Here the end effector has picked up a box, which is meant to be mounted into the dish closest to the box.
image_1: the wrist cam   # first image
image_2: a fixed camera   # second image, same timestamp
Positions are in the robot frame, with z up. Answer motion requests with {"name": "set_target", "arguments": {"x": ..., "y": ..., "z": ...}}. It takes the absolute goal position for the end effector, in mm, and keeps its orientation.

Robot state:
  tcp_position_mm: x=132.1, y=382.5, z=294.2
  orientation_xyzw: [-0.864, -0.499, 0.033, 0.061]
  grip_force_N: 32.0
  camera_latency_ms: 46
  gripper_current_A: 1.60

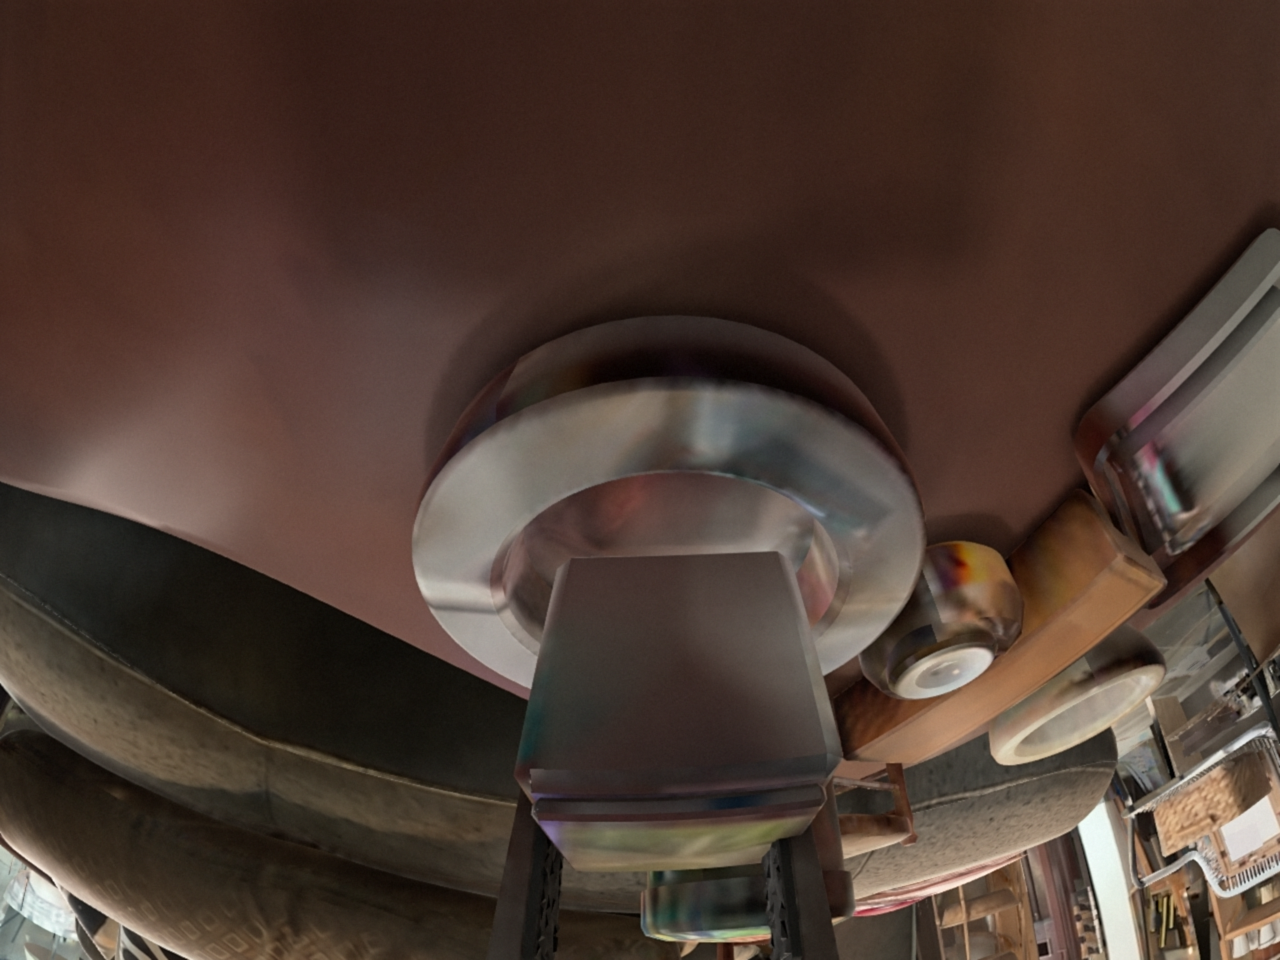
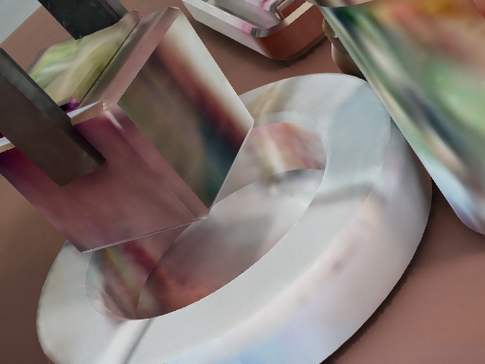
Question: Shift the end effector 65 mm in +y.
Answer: {"name": "set_target", "arguments": {"x": 132.1, "y": 447.5, "z": 294.2}}
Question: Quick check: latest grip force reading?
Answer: 32.0 N
